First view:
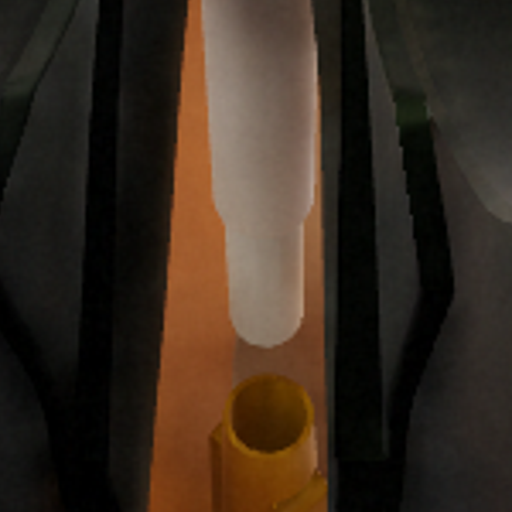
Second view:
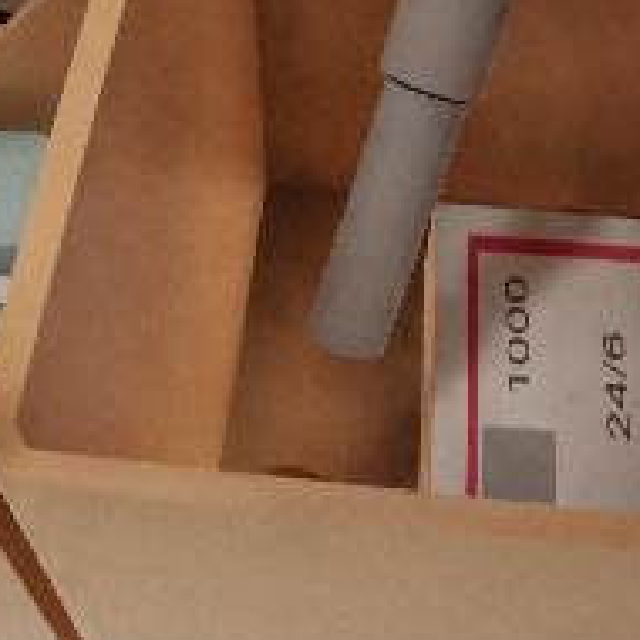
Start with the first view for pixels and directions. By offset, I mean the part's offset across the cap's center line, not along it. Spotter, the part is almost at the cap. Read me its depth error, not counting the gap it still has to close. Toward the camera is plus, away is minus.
-3.3 mm
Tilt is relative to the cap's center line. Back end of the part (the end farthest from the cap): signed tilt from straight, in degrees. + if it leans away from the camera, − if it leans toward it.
-9°
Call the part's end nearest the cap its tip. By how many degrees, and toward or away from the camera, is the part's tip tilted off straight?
9 degrees, away from the camera.
